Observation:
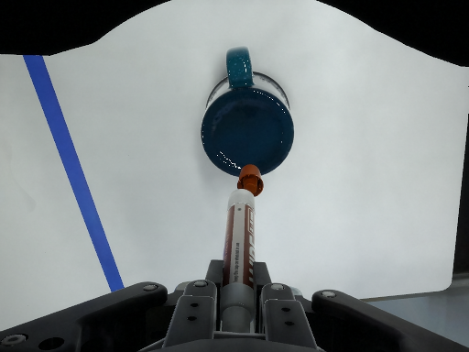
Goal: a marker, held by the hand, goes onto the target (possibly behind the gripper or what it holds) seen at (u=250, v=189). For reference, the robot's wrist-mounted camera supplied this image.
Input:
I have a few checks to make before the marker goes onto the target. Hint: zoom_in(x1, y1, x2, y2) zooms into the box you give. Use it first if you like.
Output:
zoom_in(170, 150, 270, 250)
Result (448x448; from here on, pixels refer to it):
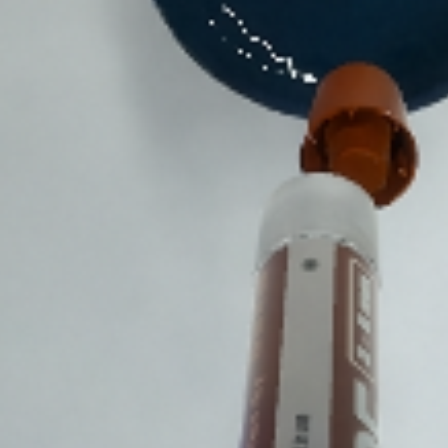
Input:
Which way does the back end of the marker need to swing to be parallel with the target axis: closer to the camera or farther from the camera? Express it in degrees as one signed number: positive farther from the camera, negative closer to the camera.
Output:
-6
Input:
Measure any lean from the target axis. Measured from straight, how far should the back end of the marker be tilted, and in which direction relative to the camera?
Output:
6°, toward the camera
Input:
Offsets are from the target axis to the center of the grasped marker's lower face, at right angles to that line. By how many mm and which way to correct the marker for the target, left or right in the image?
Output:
6 mm right
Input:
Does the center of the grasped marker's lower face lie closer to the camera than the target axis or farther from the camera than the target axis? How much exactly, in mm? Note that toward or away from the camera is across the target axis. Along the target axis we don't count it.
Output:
Farther, 3 mm
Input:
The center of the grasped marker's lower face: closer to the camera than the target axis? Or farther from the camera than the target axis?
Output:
Farther
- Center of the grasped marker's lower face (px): (319, 222)
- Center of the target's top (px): (358, 175)
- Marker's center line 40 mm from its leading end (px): (311, 397)
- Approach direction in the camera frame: [0.04, -0.40, 0.92]
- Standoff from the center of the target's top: 10 mm
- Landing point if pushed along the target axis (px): (320, 192)
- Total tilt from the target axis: 6°
